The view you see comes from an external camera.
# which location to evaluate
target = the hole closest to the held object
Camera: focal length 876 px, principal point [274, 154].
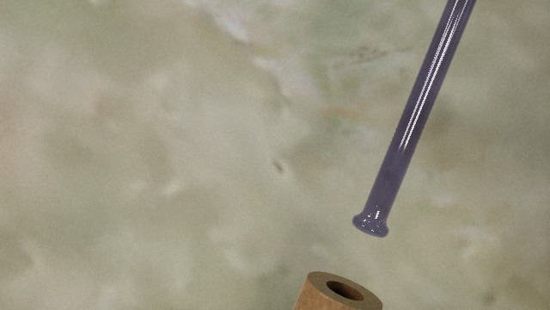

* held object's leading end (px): [367, 231]
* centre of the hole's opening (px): [345, 290]
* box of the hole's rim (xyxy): [326, 280, 364, 300]
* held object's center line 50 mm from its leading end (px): [441, 51]
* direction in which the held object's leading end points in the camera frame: [-0.35, 0.92, 0.17]
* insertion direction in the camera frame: [-0.35, 0.91, 0.19]
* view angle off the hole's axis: 72°
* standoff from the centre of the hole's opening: 19 mm
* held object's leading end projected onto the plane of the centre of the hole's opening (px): [341, 294]

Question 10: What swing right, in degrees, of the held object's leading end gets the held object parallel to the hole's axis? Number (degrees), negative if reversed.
-1

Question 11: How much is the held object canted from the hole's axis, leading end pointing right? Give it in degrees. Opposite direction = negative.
1

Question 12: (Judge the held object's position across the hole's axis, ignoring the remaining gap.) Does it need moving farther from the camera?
Yes.

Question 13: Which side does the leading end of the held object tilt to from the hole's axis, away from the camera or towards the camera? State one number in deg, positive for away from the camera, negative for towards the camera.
-1
